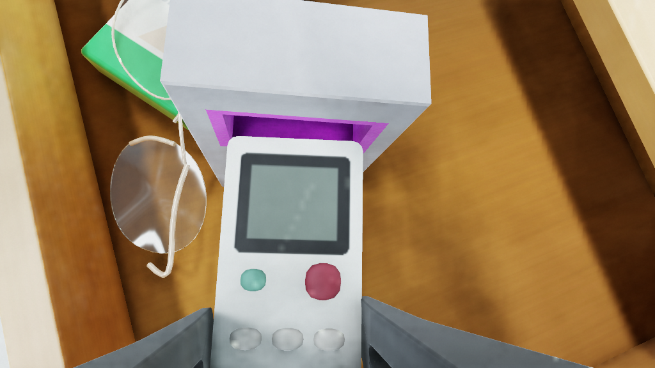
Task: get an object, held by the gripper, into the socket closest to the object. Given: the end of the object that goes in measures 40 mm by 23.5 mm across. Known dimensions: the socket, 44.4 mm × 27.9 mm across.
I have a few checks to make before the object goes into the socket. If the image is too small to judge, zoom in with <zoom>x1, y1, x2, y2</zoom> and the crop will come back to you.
<zoom>70, 38, 400, 368</zoom>
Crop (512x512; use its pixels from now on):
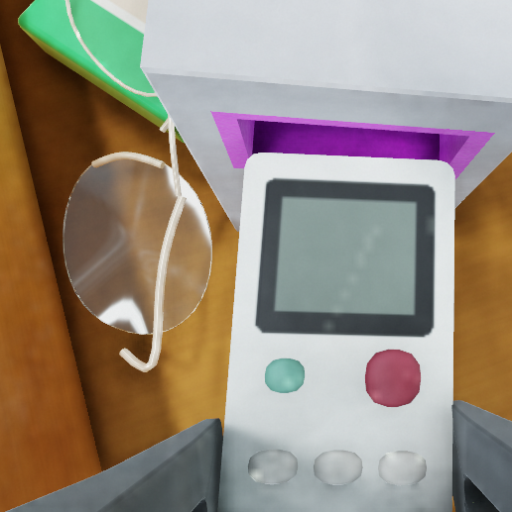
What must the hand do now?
Roll the object 5° clockwise, as seen from its back end. Then guide it straight in.
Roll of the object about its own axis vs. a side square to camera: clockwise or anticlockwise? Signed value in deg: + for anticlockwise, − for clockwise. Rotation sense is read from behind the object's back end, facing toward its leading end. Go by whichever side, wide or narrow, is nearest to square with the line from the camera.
1
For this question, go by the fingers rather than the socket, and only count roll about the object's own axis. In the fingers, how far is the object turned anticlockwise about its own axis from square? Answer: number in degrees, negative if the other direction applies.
1
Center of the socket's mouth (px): [351, 152]
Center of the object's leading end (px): [352, 175]
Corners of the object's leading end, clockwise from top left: [248, 151], [452, 161], [437, 194], [266, 187]
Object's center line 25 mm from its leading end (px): [347, 293]
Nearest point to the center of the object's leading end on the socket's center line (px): [350, 175]
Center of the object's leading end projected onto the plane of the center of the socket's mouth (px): [353, 151]
